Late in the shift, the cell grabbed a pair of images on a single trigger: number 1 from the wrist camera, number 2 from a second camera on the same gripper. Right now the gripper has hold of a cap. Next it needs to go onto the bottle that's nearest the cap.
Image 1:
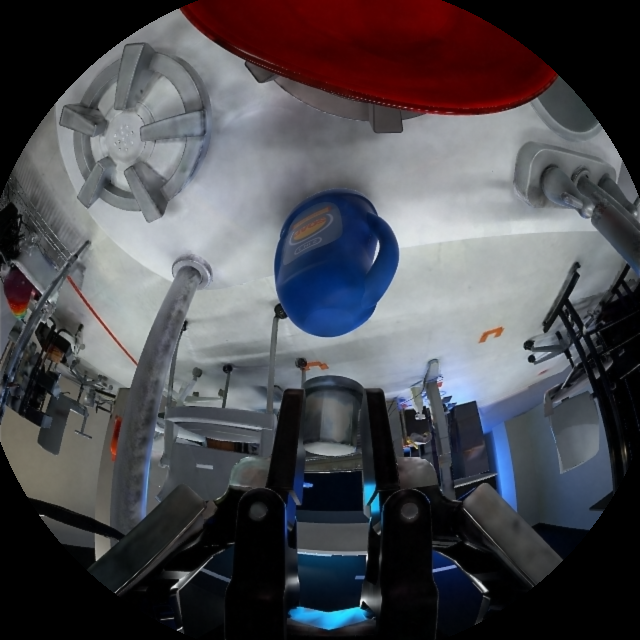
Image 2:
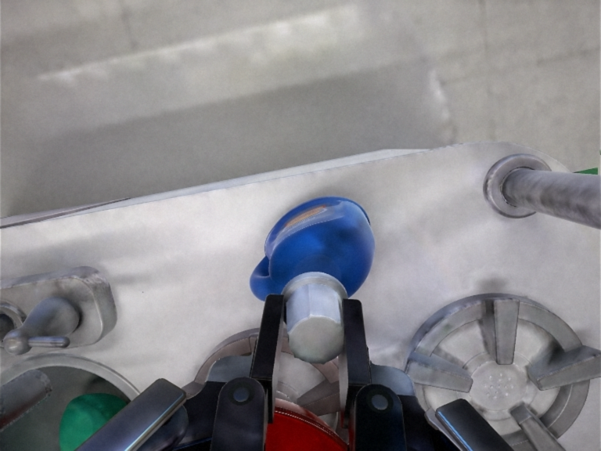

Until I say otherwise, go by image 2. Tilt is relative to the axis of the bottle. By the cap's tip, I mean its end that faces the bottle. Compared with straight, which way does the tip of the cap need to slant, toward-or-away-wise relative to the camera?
Away from the camera

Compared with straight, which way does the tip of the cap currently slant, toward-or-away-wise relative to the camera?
Toward the camera

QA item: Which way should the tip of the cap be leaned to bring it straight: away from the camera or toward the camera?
The tip should be leaned 10° away from the camera.

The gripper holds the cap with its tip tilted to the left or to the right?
The tip is tilted to the left.

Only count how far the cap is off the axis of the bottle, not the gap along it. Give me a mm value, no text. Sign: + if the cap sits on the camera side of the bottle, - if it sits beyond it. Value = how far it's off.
2
